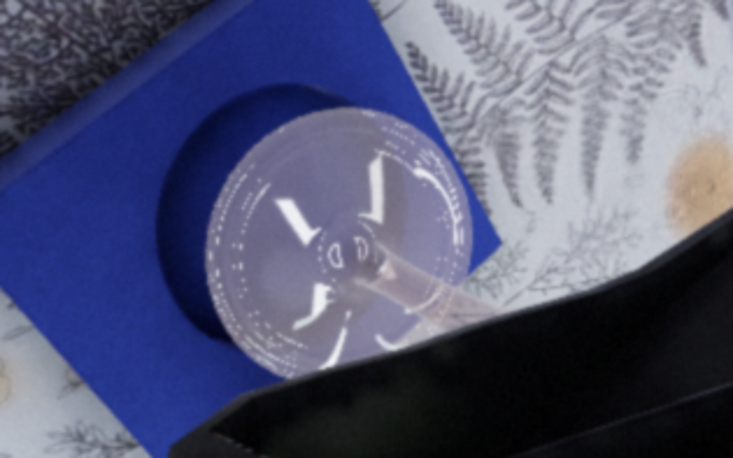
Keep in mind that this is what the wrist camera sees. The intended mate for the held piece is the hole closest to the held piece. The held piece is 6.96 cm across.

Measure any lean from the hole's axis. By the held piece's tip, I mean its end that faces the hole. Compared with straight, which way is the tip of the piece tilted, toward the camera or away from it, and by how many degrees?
Away from the camera, 7.7°
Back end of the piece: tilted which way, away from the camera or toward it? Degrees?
Toward the camera, 7.7°
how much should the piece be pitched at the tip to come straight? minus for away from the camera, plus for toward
+7.7°
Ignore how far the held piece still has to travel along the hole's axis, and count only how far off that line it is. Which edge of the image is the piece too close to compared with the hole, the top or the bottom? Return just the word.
bottom
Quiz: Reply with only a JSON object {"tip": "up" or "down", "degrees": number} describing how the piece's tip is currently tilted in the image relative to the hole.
{"tip": "up", "degrees": 3.2}
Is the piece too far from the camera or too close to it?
Too far from the camera, by 8.7 mm.
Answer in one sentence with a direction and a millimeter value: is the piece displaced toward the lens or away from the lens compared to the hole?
It is displaced 8.7 mm away from the lens.
